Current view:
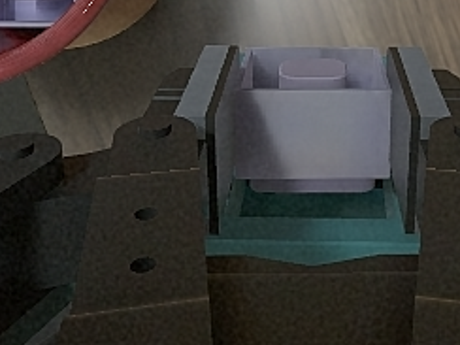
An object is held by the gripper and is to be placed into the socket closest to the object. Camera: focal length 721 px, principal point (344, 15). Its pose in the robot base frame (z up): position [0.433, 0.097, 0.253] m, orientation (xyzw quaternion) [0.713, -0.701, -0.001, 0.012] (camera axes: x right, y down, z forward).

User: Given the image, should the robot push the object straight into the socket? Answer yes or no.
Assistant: No. Tilt the object's rear end 5° toward the viewer, pivoting on its leading end. Then slide it straight in.
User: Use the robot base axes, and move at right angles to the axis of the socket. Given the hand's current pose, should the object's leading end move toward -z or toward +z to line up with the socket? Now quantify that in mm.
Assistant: 0 mm
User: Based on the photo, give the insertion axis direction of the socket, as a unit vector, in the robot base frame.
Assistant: [-0.96, 0.01, -0.29]
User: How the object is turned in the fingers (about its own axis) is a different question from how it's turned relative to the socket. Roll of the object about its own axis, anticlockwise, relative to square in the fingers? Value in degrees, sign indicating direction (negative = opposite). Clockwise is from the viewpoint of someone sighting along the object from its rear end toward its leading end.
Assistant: 0
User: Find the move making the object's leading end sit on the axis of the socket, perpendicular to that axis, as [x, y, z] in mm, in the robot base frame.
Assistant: [0.1, -0.2, -0.3]
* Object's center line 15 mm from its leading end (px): (313, 104)
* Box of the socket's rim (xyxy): [224, 136, 396, 219]
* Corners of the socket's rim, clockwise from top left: (245, 136), (385, 138), (396, 219), (224, 216)
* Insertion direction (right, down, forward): [-0.03, 0.95, 0.30]
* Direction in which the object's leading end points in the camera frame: [-0.02, 0.97, 0.23]
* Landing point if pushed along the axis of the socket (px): (312, 174)
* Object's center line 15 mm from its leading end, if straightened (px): (313, 106)
